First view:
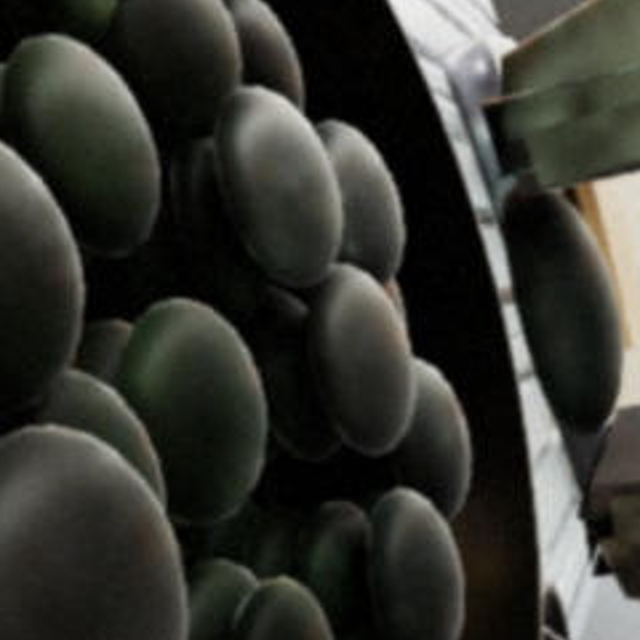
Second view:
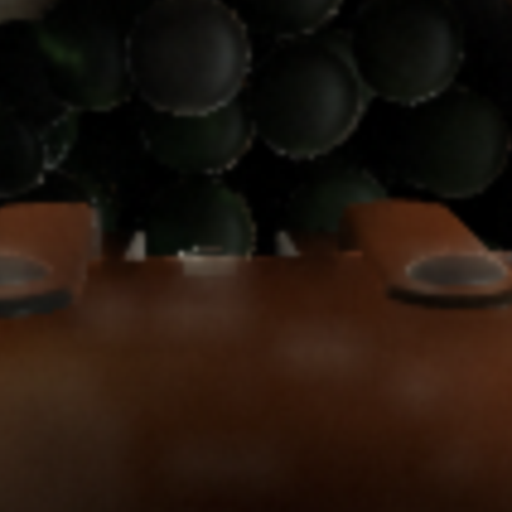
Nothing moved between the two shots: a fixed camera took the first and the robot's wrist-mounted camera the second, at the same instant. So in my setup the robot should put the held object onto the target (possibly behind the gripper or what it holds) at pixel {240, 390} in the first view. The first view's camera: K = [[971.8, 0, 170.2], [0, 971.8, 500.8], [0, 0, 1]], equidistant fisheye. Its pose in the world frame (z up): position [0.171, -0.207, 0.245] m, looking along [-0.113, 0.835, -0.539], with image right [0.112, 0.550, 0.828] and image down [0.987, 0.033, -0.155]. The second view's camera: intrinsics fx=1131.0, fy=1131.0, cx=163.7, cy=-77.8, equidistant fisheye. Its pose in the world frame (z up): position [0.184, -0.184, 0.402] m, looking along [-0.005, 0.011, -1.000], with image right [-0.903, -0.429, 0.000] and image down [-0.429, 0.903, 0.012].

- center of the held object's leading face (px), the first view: (536, 313)
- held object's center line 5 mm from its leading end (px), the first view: (595, 299)
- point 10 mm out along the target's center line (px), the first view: (341, 366)
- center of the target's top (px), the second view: (201, 248)
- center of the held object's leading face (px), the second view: (208, 308)
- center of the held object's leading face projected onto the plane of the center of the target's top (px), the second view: (203, 256)
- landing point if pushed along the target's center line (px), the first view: (246, 381)
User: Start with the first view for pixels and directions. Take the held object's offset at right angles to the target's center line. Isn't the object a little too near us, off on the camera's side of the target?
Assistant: No
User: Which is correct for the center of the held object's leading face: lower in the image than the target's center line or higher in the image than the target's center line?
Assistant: higher
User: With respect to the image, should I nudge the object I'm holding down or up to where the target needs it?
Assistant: down
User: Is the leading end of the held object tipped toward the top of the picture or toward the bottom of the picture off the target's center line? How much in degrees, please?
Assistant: 1 degree down
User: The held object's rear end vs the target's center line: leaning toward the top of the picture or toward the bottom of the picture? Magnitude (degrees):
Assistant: 1 degree up
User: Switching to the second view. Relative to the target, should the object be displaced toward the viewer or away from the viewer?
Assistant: Toward the viewer
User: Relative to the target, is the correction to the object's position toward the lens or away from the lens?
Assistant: Toward the lens
